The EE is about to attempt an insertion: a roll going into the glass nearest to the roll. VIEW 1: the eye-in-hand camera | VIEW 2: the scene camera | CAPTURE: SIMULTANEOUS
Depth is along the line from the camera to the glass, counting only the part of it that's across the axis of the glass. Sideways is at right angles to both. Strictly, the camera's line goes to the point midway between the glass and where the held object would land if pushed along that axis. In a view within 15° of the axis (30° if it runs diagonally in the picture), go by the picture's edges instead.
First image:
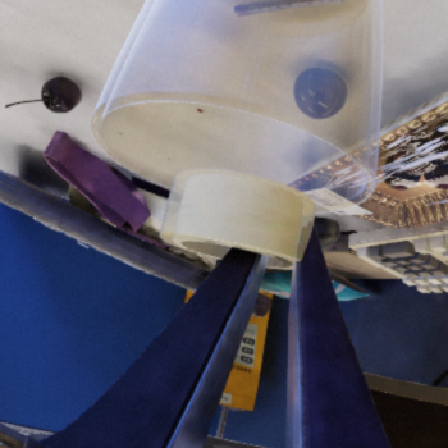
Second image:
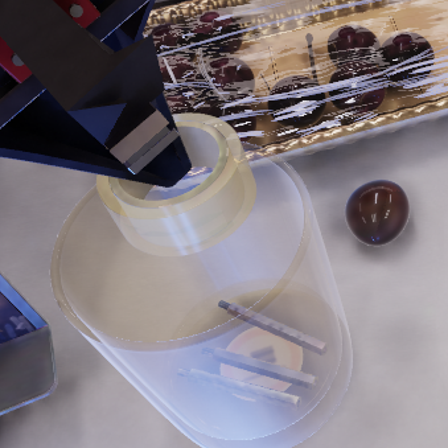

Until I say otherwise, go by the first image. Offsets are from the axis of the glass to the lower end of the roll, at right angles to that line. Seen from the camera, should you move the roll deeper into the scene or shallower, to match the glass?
Shallower
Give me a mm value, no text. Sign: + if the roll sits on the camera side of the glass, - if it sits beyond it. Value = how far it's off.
-6
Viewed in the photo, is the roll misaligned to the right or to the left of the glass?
Right
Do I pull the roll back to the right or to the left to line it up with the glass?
left
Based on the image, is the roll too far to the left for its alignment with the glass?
No
